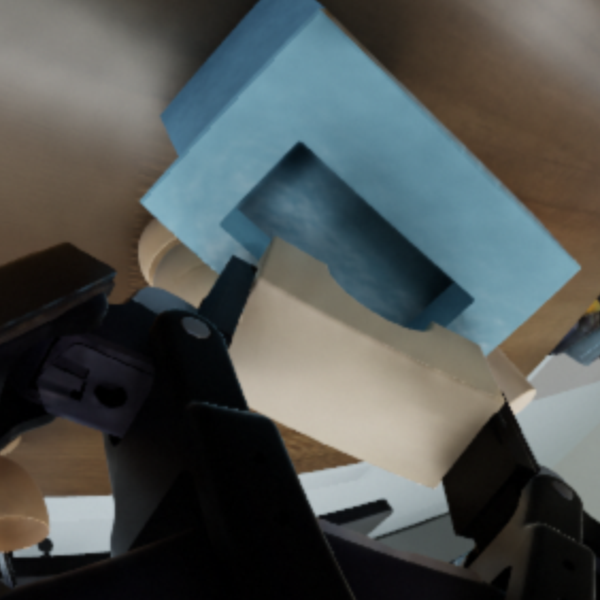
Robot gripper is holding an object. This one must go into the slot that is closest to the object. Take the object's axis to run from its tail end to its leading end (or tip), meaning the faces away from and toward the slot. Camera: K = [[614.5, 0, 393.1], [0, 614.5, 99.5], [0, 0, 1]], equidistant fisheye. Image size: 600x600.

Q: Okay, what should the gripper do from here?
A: Swing the object's tail end 4° away from the viewer, pivoting on its leading end. Roll it 13° clockwise, as seen from its tail end. Move the object 19.2 mm toward the viewer. Then slide it straight in.
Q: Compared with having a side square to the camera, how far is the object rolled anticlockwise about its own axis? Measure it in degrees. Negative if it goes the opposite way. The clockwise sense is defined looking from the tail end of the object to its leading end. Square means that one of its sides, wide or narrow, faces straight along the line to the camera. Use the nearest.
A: -31
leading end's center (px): (351, 338)
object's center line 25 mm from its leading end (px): (353, 387)
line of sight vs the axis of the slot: 24°
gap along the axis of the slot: 3.4 mm
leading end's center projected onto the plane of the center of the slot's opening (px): (351, 331)
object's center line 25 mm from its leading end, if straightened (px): (353, 393)
